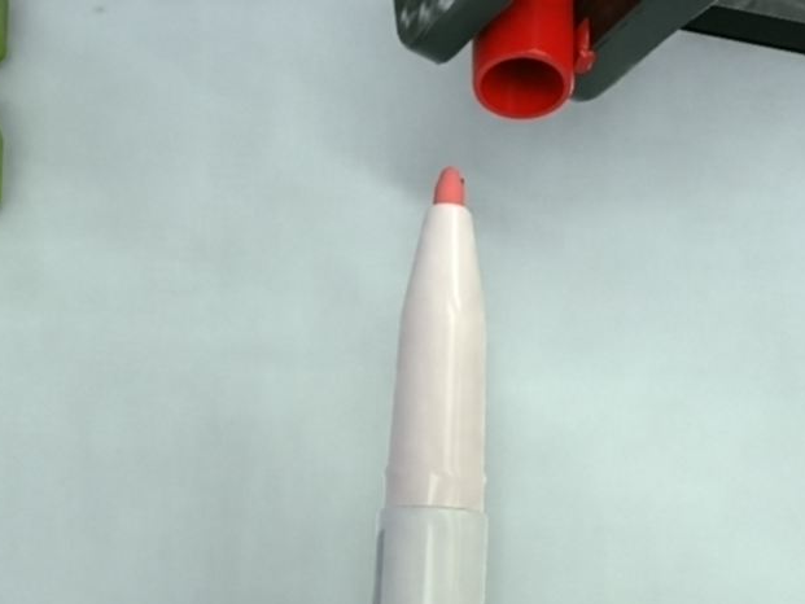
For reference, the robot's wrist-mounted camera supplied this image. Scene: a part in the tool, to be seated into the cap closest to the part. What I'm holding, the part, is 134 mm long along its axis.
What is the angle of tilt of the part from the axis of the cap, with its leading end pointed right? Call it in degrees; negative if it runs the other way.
2
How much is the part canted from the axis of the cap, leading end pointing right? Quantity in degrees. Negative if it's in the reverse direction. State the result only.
2
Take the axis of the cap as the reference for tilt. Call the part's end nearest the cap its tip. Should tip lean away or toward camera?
away
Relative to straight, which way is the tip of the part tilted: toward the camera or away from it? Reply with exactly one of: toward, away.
toward
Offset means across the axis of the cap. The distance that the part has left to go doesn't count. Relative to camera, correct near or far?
Far
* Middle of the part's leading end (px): (451, 167)
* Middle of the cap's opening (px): (522, 87)
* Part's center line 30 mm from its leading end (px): (435, 482)
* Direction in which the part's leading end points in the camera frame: [0.05, -0.99, 0.12]
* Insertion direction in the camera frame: [0.01, -0.92, 0.39]
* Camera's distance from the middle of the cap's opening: 14.0 cm
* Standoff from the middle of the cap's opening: 15 mm
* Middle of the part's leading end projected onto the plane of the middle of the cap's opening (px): (454, 40)
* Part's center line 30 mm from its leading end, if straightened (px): (443, 457)
